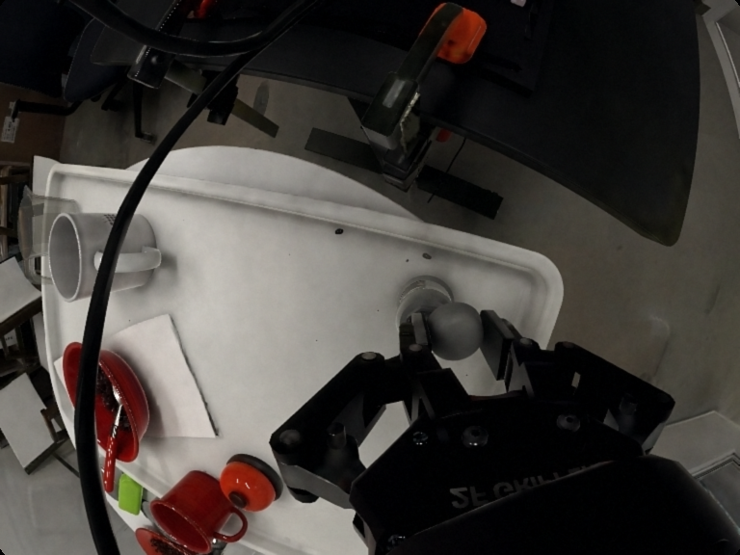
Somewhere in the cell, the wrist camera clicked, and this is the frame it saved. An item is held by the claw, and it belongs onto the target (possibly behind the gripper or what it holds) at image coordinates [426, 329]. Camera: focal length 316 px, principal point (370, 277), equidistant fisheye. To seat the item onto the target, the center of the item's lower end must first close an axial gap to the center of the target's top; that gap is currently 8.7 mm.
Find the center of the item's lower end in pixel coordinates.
(453, 328)

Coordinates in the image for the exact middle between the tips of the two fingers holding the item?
(451, 329)

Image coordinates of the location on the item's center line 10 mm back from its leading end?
(456, 338)

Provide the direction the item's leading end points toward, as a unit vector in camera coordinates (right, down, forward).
[0.05, -0.38, 0.92]

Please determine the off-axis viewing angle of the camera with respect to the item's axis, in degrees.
33°

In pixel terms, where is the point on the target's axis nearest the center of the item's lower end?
(426, 334)

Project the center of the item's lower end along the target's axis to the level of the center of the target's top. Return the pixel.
(452, 323)

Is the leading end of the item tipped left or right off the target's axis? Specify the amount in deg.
Left, 3°

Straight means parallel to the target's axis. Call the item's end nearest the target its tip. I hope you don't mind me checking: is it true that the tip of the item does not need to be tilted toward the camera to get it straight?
Yes
